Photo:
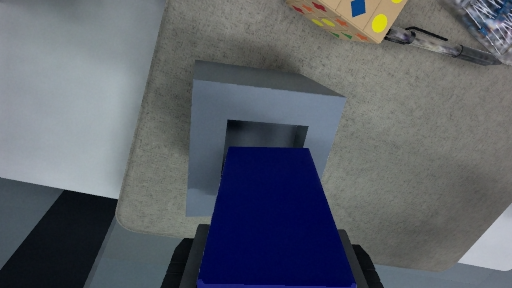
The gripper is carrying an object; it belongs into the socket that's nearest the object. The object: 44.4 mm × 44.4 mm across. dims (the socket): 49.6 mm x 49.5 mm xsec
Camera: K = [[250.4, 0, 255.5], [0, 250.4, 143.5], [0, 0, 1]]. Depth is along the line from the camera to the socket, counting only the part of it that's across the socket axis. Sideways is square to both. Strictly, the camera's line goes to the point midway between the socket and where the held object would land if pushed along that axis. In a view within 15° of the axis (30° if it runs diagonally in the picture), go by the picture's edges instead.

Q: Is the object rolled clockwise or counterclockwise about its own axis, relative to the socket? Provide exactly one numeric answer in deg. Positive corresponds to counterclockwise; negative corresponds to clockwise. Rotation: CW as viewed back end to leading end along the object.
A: 9
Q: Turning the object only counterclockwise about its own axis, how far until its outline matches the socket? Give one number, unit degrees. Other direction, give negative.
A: -9
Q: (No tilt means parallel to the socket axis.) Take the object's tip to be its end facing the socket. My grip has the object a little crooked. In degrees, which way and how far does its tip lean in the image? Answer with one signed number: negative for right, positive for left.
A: -12°
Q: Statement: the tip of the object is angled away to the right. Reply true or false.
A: true
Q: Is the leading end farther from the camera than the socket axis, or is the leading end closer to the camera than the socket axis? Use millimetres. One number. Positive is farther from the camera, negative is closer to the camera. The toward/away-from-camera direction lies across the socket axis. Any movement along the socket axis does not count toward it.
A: 5.9
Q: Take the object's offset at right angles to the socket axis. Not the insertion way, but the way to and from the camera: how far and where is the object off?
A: 5.9 mm too far from the camera
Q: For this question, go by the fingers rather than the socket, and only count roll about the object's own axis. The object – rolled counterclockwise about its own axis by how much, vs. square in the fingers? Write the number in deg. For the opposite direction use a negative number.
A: 1
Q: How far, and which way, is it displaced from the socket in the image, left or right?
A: 2.2 mm left
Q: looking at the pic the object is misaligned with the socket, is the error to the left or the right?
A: to the left
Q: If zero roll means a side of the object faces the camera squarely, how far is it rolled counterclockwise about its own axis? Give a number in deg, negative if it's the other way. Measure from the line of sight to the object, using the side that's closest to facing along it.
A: -4
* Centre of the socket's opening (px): (262, 160)
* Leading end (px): (267, 179)
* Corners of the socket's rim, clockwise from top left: (227, 119), (309, 125), (291, 193), (218, 192)
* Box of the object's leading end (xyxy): [227, 145, 309, 209]
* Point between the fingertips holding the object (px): (270, 251)
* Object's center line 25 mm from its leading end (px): (268, 209)
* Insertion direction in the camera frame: [-0.20, -0.43, 0.88]
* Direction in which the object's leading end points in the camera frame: [0.02, -0.47, 0.88]
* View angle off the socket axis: 32 degrees
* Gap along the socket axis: 12.2 mm
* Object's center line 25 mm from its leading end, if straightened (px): (279, 207)
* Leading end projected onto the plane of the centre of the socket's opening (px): (262, 168)
